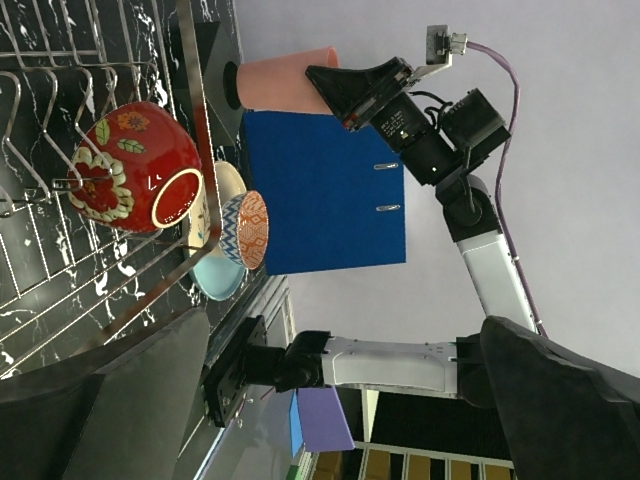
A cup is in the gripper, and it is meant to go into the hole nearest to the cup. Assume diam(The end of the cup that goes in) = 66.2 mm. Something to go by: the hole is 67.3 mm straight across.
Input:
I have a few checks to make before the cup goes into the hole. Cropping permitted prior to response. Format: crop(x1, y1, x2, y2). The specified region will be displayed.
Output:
crop(190, 0, 360, 170)
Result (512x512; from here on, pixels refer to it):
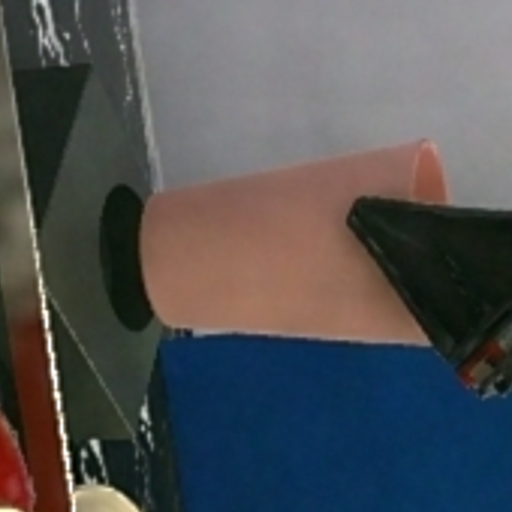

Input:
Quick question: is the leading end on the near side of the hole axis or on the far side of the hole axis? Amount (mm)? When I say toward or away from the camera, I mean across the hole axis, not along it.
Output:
Can't tell exactly from this view: probably between 16 mm to the near side and 1 mm to the near side. I'd look again from closer, or from another side.

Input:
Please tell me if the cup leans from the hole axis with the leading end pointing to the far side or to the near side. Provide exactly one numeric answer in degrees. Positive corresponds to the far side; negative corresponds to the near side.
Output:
0

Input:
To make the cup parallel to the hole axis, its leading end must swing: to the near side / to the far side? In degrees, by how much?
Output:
0°
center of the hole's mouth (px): [130, 259]
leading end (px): [164, 260]
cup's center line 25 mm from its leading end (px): [214, 257]
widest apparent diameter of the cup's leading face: 135 px
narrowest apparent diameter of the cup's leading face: 49 px
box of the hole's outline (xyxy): [99, 184, 158, 332]
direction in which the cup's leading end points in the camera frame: [-0.97, -0.03, 0.24]
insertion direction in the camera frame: [-0.97, -0.02, 0.25]
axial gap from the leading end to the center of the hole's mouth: 20 mm
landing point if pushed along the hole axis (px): [124, 262]
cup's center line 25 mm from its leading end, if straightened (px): [214, 257]
